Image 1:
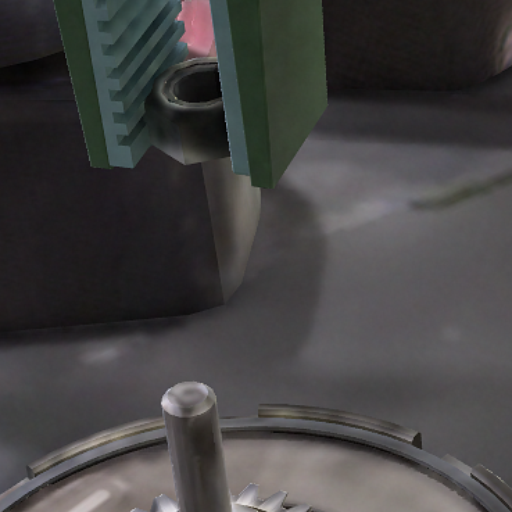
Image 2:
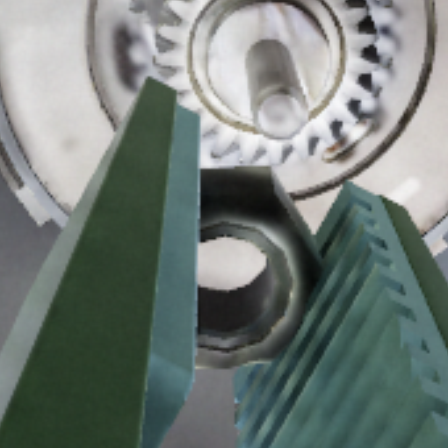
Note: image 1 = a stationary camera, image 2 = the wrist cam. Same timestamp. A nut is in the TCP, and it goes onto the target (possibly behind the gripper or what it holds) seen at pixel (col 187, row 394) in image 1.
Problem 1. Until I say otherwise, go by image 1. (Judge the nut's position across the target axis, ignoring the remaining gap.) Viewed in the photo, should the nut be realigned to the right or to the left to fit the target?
Left
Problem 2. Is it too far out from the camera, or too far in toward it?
Too far in toward the camera, 2.4 mm.
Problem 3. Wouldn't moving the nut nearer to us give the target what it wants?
No
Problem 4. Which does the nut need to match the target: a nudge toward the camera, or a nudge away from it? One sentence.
It needs a nudge away from the camera.
